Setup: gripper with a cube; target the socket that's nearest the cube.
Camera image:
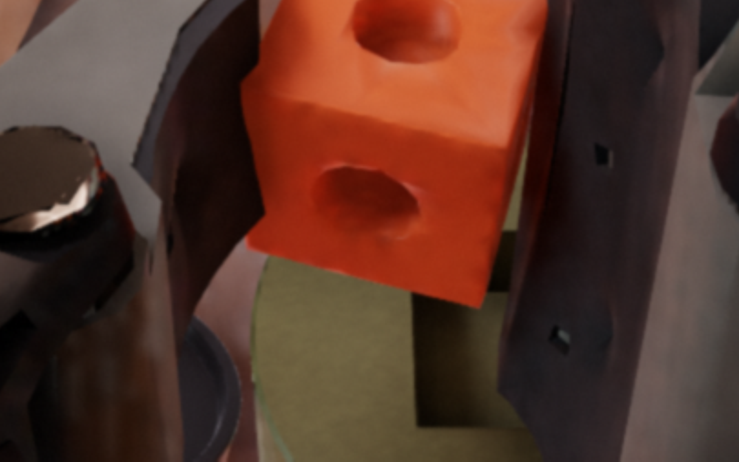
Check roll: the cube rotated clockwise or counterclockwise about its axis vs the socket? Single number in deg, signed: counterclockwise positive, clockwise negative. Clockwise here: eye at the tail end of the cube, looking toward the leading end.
-16
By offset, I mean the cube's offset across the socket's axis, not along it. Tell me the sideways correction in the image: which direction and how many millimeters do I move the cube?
Right, 13.7 mm
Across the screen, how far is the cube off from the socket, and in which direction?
13.7 mm to the left
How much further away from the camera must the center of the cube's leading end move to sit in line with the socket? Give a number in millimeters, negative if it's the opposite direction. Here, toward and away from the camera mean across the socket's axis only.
7.8
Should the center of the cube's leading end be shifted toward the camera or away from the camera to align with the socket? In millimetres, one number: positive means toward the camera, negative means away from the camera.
-7.8
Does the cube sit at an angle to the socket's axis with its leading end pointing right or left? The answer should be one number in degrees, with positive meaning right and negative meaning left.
-1
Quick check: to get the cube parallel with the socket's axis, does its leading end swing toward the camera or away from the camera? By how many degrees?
Away, 1°
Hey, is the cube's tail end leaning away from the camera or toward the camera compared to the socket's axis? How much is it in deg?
Away, 1°
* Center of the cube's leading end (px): (393, 187)
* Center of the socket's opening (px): (525, 323)
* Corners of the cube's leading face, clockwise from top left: (317, 79), (529, 130), (481, 312), (243, 250)
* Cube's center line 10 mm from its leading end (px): (400, 109)
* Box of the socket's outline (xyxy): [408, 230, 655, 428]
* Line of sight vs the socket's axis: 33°
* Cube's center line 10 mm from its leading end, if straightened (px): (397, 110)
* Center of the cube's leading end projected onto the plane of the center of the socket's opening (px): (384, 372)
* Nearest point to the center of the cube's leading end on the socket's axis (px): (558, 137)
